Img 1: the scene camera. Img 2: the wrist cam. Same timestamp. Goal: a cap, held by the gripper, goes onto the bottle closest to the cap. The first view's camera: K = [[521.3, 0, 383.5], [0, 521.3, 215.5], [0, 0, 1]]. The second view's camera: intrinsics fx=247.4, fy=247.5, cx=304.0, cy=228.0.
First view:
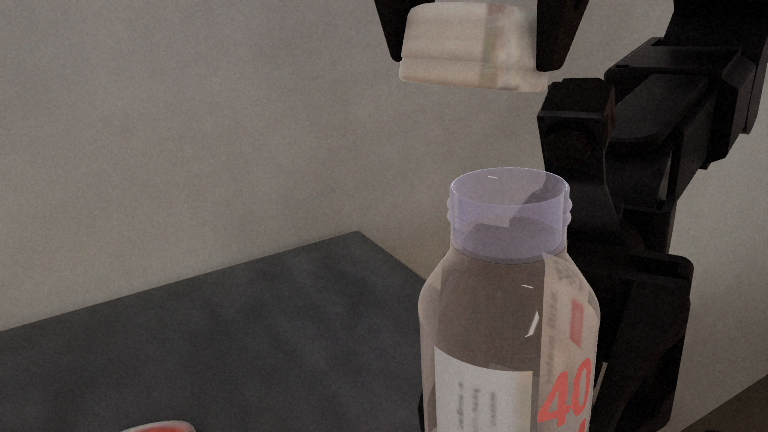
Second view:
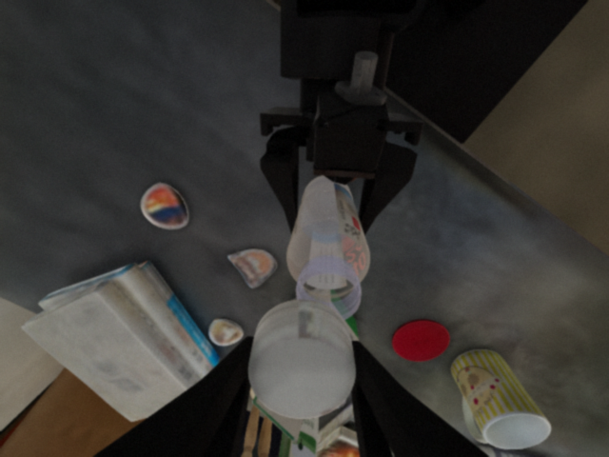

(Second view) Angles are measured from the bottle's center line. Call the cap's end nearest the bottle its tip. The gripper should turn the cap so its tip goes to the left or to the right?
So the tip goes to the right.
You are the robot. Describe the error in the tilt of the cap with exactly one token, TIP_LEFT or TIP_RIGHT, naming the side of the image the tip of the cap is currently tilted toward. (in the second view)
TIP_LEFT
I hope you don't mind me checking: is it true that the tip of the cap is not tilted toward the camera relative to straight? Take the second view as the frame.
Yes
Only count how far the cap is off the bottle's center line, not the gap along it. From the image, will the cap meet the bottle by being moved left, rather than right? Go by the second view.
No
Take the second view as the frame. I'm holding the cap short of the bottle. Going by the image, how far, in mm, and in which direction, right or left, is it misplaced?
12 mm, left
